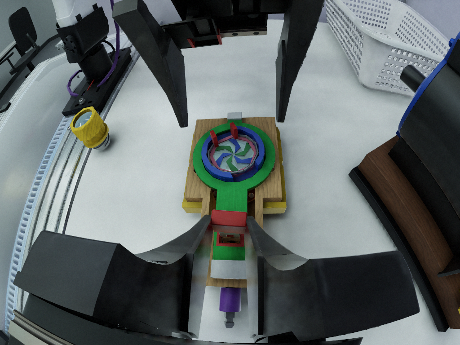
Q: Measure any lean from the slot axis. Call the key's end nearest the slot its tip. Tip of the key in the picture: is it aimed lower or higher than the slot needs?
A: higher
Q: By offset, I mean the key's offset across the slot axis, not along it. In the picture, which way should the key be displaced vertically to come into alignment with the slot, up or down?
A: Down
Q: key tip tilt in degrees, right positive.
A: -4
